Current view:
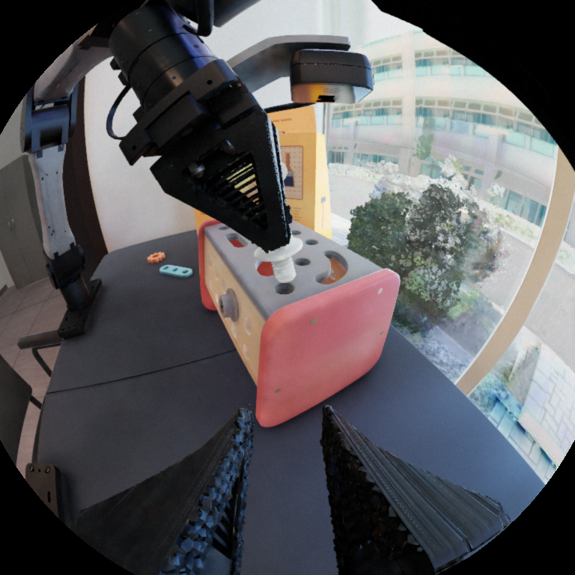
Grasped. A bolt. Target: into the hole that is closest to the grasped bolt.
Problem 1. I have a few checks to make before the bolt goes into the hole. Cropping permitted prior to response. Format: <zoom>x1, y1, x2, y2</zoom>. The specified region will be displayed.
<zoom>250, 230, 350, 330</zoom>
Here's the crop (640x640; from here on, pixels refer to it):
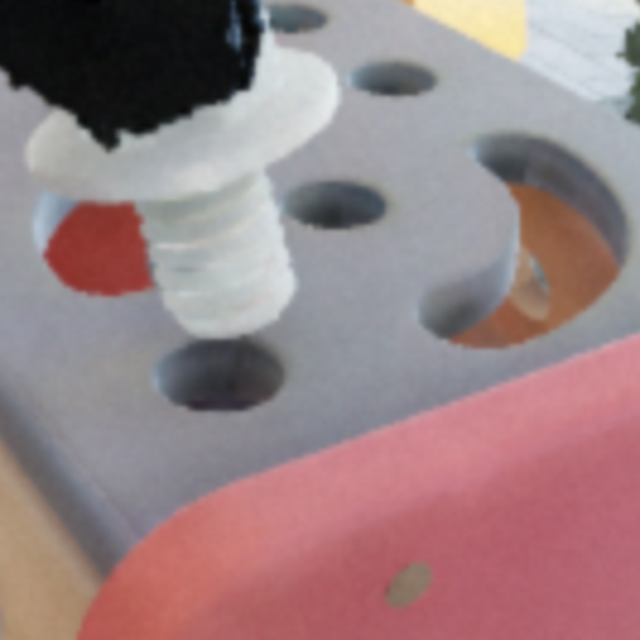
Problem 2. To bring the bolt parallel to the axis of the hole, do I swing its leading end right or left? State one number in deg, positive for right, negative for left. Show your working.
Leading end at (237, 311)
20 mm back along its center line: (194, 155)
If it were straight, that would be at (239, 153)
The difference has a component of 44.9 px left
At about 9.31 px/mm, that's 44.9 / 9.31 = 4.8 mm
Its top leans asin(4.8 / 20) = 14° that way, so its leading end points right
Answer: -14
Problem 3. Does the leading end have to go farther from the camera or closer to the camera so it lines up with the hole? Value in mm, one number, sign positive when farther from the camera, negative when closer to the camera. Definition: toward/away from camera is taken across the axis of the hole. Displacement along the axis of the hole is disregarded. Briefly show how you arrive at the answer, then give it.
Leading end at (237, 311), hole at (219, 373)
Gap along the axis ≈ 10.4 mm
Pushed straight in, it lands at (236, 386)
Its miss has a component of 13.0 px closer to the camera
Scale that way ≈ 4.71 px/mm
Offset = 13.0 / 4.71 = 2.8 mm
Answer: +2.8
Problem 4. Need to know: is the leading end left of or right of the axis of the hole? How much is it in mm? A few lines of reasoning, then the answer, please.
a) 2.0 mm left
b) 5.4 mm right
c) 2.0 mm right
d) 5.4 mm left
Leading end at (237, 311), hole at (219, 373)
Gap along the axis ≈ 10.4 mm
Pushed straight in, it lands at (236, 386)
Its miss has a component of 16.7 px right
Scale that way ≈ 8.41 px/mm
Offset = 16.7 / 8.41 = 2.0 mm
Answer: c
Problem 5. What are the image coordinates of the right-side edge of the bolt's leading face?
(295, 299)
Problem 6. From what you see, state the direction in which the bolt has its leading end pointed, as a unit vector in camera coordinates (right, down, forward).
[0.23, 0.83, 0.51]
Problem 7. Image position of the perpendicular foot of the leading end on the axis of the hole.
(220, 299)
